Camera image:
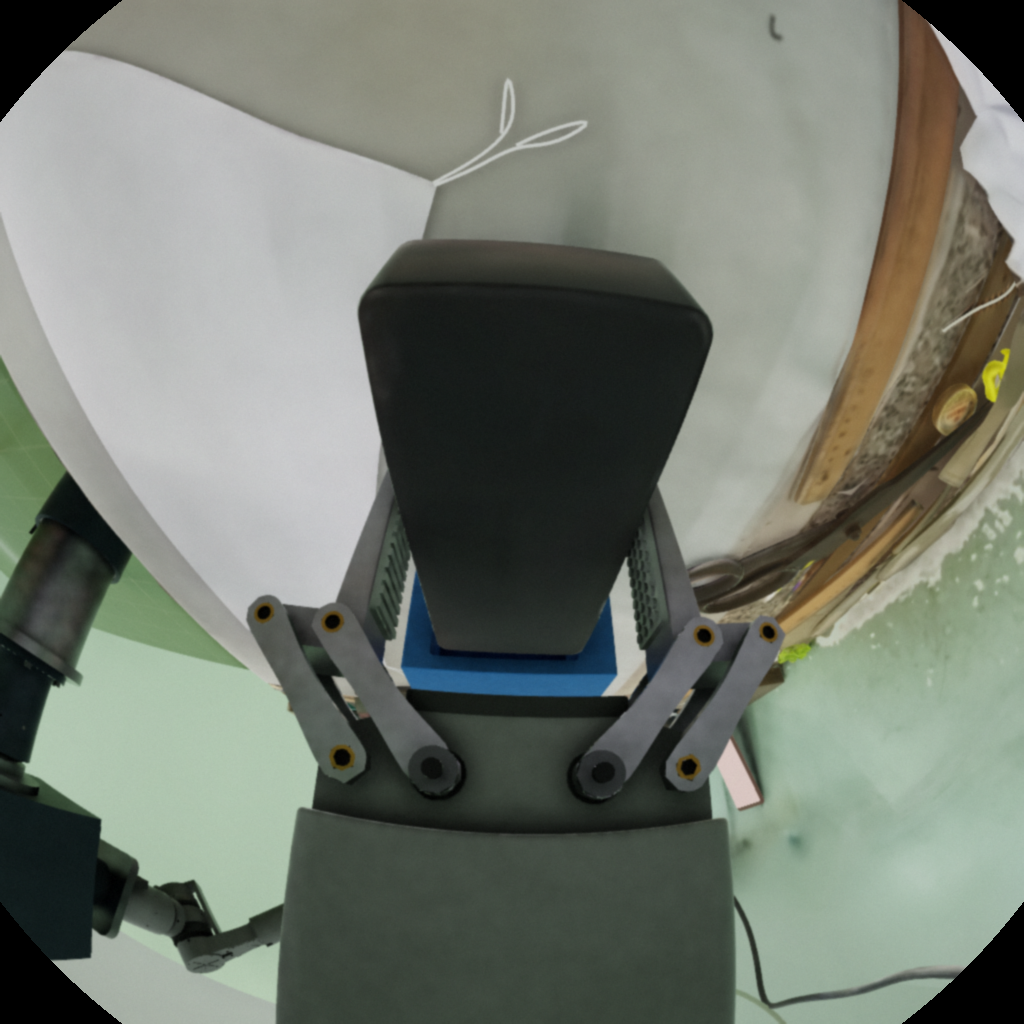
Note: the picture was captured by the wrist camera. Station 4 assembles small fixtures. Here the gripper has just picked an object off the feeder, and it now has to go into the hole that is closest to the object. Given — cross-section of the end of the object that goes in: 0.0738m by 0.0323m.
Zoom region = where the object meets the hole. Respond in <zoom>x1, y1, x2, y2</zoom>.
<zoom>210, 180, 830, 800</zoom>
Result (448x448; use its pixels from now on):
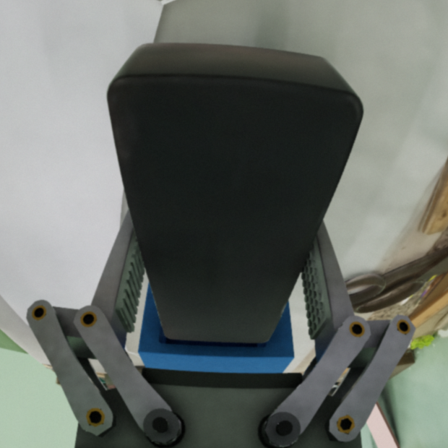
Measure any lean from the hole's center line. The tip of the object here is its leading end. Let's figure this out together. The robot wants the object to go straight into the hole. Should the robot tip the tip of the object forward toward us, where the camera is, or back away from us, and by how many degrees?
Forward toward us, 2 degrees.
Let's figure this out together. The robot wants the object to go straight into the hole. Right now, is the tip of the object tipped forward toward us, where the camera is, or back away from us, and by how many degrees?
Back away from us, 2 degrees.
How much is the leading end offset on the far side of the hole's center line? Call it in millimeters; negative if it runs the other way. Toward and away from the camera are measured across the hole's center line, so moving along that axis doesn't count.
0.0
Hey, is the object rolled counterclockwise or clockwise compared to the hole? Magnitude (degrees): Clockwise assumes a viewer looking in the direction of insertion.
1° clockwise
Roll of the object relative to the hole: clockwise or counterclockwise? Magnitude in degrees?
1° clockwise
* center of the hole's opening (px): [213, 323]
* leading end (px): [217, 322]
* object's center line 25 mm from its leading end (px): [218, 307]
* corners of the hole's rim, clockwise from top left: [163, 299], [264, 304], [266, 347], [158, 343]
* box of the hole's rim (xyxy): [158, 299, 266, 347]
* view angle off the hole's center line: 25°
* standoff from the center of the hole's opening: 2.6 mm
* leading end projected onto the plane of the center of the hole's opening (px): [217, 324]
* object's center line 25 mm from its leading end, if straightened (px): [219, 306]
